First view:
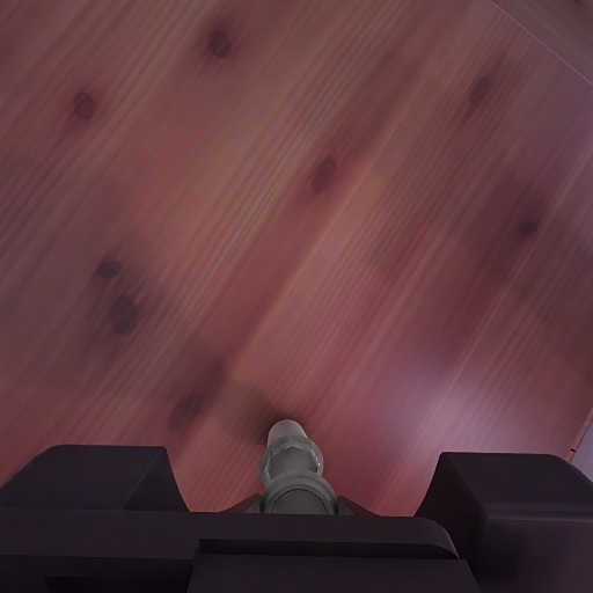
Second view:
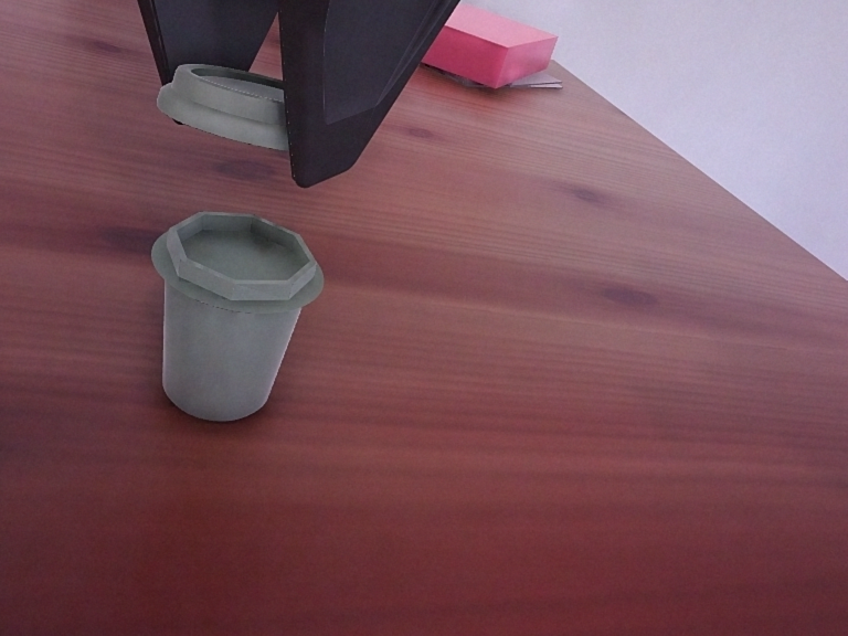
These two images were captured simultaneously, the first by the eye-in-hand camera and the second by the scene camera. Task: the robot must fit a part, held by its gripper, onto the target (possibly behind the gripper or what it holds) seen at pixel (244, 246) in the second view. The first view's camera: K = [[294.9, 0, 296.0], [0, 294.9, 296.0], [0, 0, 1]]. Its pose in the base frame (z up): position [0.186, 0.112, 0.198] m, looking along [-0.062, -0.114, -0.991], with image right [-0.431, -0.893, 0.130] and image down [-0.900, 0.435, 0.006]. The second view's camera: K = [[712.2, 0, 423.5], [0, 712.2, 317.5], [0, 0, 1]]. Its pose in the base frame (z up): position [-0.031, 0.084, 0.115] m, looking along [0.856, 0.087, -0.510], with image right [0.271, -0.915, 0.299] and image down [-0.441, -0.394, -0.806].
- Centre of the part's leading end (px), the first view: [298, 510]
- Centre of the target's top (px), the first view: [293, 471]
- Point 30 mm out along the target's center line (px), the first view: [301, 511]
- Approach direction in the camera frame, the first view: [-0.13, -0.01, 0.99]
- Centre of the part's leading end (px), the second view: [258, 125]
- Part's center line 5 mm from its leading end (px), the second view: [263, 98]
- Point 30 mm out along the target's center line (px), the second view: [272, 108]
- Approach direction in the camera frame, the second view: [-0.30, 0.81, 0.51]
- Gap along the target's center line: 26 mm
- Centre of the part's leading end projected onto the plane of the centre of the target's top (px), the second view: [235, 246]
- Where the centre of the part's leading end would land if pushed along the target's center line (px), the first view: [292, 475]
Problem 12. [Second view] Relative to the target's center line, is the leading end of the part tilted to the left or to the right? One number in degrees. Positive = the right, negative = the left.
1
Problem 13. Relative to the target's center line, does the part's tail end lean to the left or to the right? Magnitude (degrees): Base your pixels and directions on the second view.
Left, 1°
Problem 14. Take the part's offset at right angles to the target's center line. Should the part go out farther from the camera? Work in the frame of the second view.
Yes
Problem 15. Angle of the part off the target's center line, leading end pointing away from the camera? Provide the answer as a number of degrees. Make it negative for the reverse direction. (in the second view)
-9
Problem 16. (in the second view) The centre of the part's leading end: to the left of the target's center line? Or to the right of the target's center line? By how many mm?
Left, 2 mm
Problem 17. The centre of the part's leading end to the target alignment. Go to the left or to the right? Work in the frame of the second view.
Right
